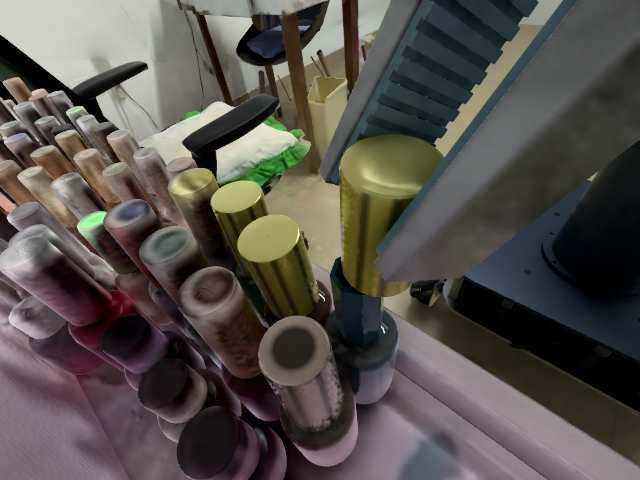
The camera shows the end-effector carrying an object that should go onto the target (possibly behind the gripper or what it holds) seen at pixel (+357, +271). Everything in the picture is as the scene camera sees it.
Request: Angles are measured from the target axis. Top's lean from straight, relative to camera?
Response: 4° toward the camera.
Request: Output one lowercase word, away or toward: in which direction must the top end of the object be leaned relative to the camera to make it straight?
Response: away
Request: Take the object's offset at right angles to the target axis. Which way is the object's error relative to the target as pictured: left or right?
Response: Right
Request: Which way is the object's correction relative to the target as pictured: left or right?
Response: Left
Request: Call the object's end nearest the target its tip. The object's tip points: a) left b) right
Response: a
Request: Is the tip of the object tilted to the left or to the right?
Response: The tip is tilted to the left.
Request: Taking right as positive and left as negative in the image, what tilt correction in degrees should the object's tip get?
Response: 3°
